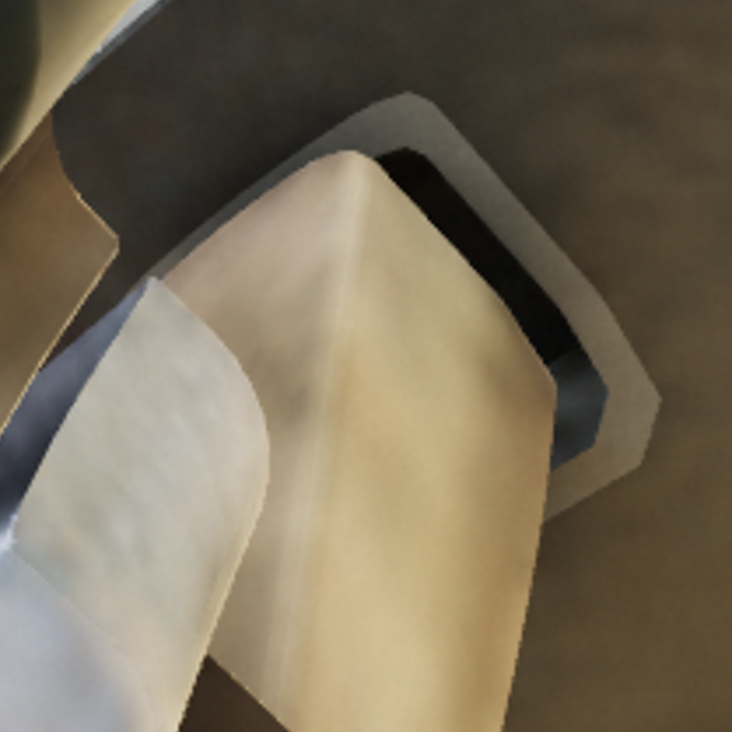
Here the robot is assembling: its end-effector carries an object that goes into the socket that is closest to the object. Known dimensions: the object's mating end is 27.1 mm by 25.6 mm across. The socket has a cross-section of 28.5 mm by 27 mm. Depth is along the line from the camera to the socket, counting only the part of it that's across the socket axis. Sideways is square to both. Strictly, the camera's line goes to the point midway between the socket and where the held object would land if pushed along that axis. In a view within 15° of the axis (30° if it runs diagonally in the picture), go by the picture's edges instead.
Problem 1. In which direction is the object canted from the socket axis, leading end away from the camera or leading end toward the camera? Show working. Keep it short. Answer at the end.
If it were straight, the object would be seen about 33° from end-on
It's seen about 30° from end-on
Its back end leans 33 - 30 = 3° toward the camera, so its leading end points away from the camera
Answer: away

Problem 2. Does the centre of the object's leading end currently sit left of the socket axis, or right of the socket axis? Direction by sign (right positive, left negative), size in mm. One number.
-3.4

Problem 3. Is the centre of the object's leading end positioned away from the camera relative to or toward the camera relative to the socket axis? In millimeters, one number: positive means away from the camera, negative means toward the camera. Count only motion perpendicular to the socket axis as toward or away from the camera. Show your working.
Leading end at (358, 336), socket at (395, 363)
Gap along the axis ≈ 1.4 mm
Pushed straight in, it lands at (363, 327)
Its miss has a component of 20.1 px toward the camera
Scale that way ≈ 11.02 px/mm
Offset = 20.1 / 11.02 = 1.8 mm
Answer: -1.8

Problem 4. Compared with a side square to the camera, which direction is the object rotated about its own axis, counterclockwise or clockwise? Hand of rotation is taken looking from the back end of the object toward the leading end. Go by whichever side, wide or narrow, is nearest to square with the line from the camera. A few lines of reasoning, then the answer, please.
Across its leading end, its midline runs from (241, 208) to (471, 458)
Square to the camera, that would run from (195, 272) to (521, 400)
So it's rolled about 29° clockwise
Answer: clockwise

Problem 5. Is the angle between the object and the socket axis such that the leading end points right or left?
left

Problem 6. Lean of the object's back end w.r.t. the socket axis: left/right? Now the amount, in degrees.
right, 2°

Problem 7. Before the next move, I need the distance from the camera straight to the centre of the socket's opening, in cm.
14.6 cm

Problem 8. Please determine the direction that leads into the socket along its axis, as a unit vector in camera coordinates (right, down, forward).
[0.21, -0.48, 0.85]

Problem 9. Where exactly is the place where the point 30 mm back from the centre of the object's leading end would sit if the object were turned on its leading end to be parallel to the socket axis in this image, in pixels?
(242, 575)
